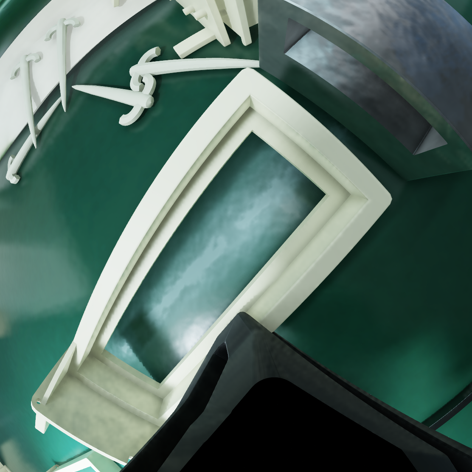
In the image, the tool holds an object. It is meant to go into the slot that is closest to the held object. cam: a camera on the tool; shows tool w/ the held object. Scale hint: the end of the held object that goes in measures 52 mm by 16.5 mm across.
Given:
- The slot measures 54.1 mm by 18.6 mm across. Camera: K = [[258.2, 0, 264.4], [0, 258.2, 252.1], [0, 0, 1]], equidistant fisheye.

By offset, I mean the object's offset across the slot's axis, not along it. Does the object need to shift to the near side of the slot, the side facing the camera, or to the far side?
near
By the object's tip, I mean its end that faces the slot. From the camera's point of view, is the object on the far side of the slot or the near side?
The far side
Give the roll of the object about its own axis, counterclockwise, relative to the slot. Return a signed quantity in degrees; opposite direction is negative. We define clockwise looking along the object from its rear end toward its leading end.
-9
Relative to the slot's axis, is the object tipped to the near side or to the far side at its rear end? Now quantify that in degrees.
far side, 6°
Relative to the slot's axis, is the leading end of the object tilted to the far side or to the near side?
near side
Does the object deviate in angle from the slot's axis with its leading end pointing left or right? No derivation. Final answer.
right
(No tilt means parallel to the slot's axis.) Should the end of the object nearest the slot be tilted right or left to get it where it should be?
left
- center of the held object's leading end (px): (320, 133)
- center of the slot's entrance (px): (362, 87)
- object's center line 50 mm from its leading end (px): (209, 267)
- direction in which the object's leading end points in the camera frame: [0.64, -0.74, -0.22]
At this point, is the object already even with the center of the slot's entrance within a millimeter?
no
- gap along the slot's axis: 19.2 mm
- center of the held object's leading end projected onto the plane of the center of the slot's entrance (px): (356, 90)
